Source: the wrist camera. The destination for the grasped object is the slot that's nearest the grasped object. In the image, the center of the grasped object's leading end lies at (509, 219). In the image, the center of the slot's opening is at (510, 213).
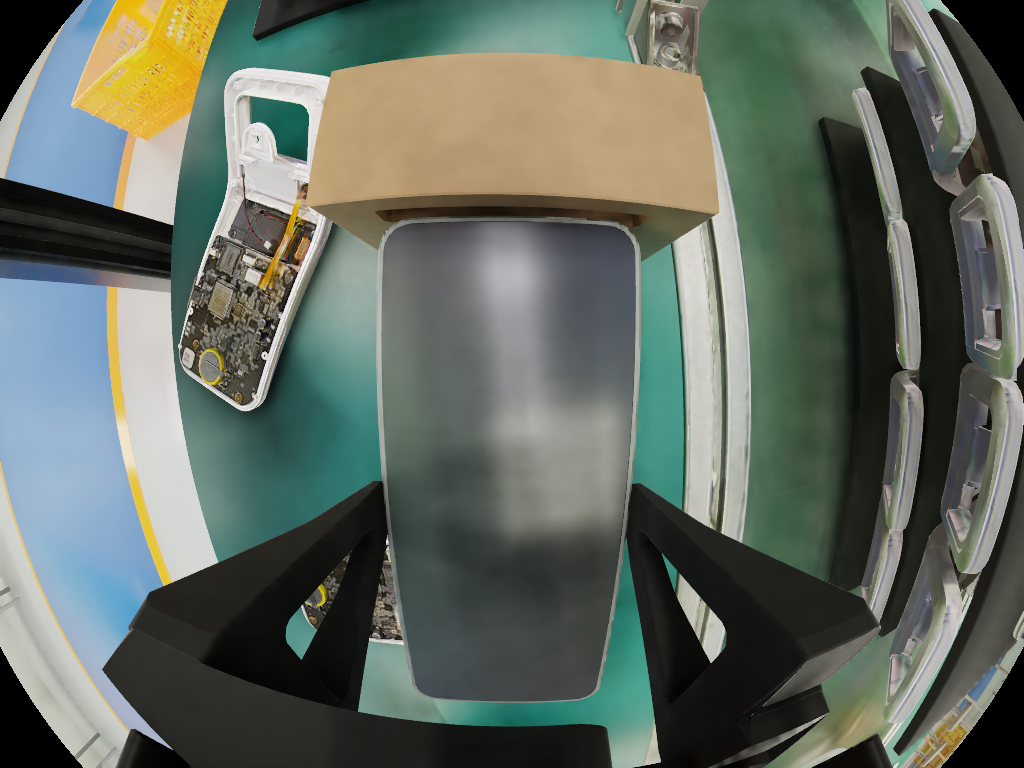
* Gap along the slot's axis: 1.2 mm

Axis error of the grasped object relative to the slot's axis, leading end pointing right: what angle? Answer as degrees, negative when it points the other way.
-0.9

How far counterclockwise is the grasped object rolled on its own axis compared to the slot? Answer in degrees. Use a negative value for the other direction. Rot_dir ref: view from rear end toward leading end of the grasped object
-1.1

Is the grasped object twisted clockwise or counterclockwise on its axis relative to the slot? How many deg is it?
1.1 degrees clockwise
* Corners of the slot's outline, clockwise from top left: (372, 210), (649, 216), (637, 227), (386, 222)
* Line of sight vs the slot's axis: 71.2 degrees

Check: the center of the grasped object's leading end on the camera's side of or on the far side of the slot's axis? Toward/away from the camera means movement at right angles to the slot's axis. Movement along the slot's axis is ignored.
Far side
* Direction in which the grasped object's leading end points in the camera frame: [0.01, -0.99, -0.11]
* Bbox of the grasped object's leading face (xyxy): [393, 218, 626, 229]
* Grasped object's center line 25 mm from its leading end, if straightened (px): (507, 307)
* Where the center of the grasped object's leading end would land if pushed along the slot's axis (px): (509, 215)
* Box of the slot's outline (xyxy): [372, 210, 649, 227]
